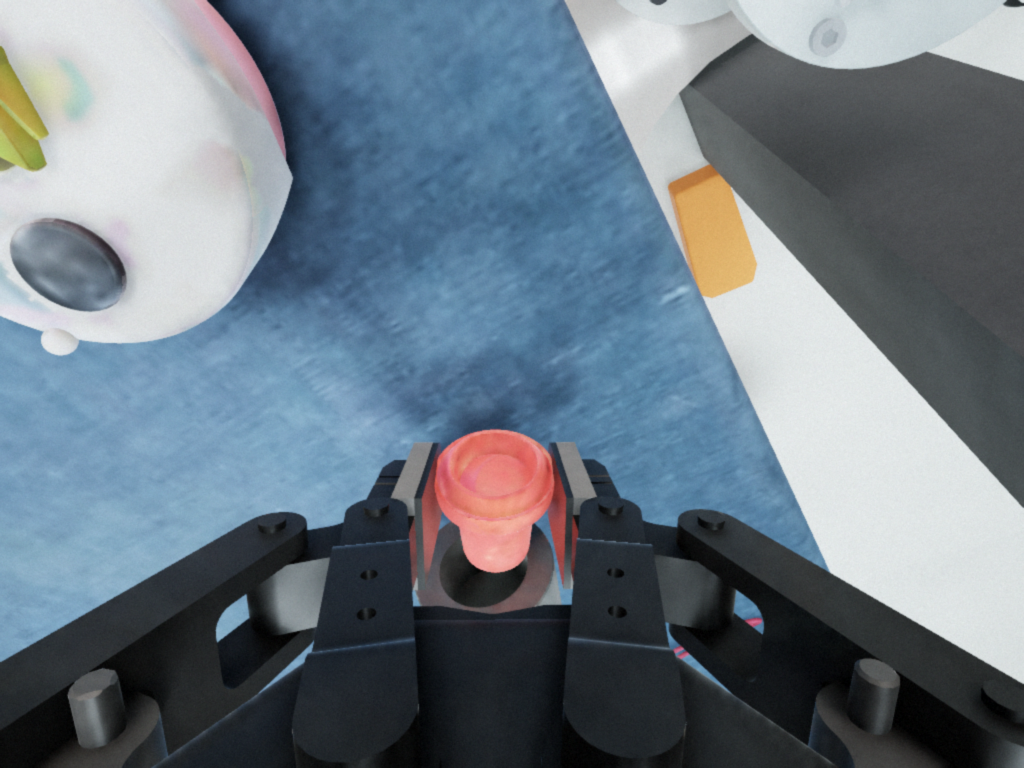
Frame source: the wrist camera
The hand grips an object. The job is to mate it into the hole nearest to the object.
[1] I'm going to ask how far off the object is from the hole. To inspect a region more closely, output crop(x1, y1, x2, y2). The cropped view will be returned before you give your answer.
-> crop(350, 410, 580, 640)
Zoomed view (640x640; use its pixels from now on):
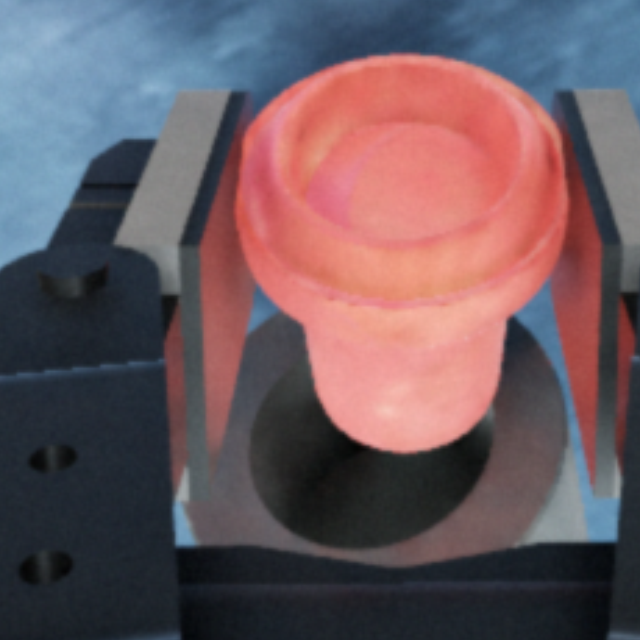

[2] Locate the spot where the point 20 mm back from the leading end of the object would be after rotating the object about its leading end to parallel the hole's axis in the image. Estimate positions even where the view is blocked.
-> (372, 259)

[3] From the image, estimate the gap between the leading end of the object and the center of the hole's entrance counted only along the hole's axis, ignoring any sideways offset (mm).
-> 3.2 mm

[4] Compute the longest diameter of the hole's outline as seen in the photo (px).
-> 252 px

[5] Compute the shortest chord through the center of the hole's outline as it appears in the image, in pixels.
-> 212 px

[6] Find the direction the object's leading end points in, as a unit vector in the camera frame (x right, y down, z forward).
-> [0.00, 0.78, 0.63]

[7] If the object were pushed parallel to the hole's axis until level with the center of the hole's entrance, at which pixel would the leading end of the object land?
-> (411, 398)

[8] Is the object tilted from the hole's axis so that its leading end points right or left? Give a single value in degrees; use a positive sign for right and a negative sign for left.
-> -8

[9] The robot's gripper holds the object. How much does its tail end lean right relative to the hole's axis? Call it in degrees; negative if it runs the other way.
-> +8

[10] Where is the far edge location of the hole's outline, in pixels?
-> (343, 336)

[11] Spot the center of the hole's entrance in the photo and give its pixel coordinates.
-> (370, 432)

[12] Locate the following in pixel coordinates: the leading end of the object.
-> (406, 380)

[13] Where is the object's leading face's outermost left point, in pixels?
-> (318, 401)

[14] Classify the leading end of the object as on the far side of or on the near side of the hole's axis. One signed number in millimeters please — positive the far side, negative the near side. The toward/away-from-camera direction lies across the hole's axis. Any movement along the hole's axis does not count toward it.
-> +2.5

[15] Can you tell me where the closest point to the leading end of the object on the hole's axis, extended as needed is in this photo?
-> (365, 415)

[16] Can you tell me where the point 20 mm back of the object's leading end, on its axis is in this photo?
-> (404, 256)
